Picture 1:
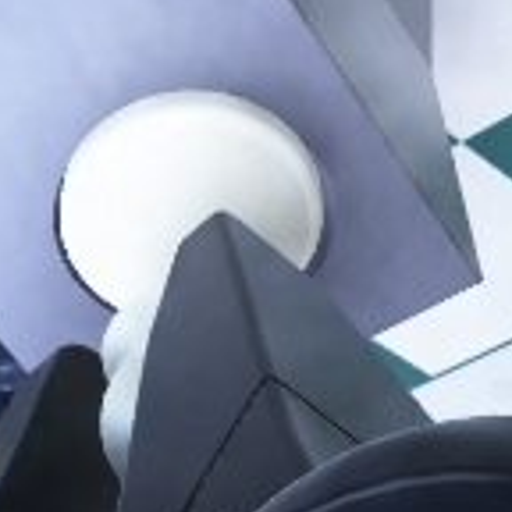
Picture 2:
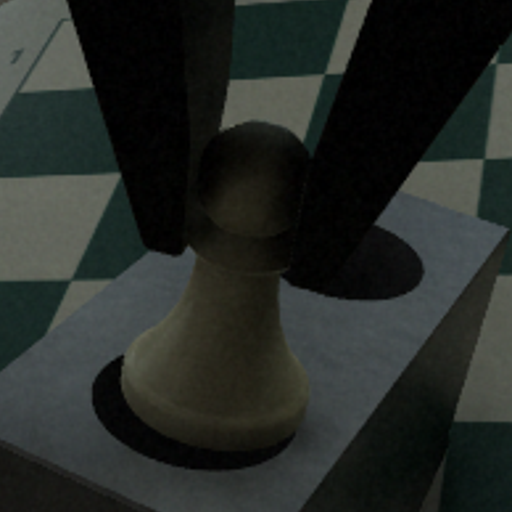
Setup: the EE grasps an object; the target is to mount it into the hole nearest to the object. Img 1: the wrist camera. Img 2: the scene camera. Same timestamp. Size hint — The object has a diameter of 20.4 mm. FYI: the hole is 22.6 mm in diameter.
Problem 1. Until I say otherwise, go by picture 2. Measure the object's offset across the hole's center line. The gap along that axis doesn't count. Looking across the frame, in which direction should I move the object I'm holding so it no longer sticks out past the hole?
To the left.
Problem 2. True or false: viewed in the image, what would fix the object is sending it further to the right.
False
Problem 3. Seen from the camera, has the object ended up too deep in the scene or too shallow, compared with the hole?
Too deep
